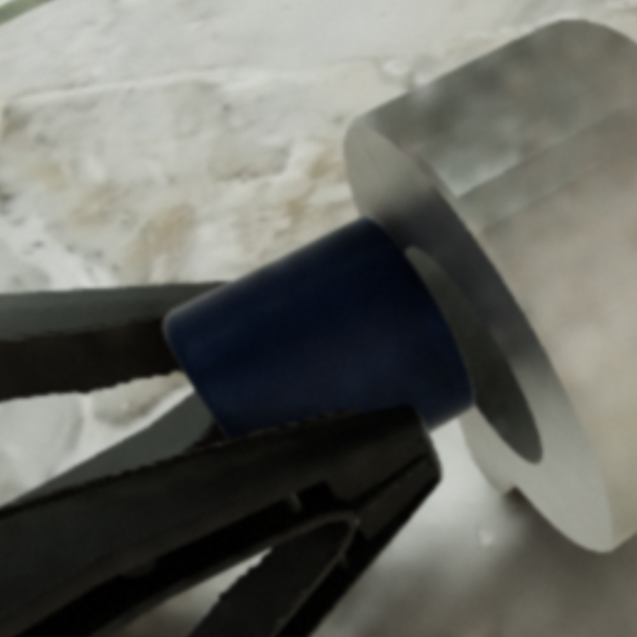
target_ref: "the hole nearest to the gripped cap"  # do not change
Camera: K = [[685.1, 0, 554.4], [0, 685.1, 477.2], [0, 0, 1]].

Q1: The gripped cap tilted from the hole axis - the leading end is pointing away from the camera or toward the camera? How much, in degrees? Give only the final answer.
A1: Away, 1°

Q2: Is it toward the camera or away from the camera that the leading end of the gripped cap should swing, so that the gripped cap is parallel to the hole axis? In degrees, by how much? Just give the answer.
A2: Toward, 1°

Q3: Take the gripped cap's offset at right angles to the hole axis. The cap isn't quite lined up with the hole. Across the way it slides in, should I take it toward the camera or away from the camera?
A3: toward
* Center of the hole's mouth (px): (472, 361)
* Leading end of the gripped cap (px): (417, 317)
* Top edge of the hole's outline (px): (406, 249)
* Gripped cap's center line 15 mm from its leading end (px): (309, 376)
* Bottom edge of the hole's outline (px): (532, 463)
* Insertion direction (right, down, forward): [0.81, -0.54, 0.22]
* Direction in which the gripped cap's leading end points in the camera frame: [0.81, -0.53, 0.24]

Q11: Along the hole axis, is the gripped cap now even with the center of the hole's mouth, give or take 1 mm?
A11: Yes
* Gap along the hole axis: 0.9 mm
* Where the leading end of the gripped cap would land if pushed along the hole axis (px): (424, 314)
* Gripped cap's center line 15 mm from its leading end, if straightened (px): (310, 379)
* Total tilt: 2°
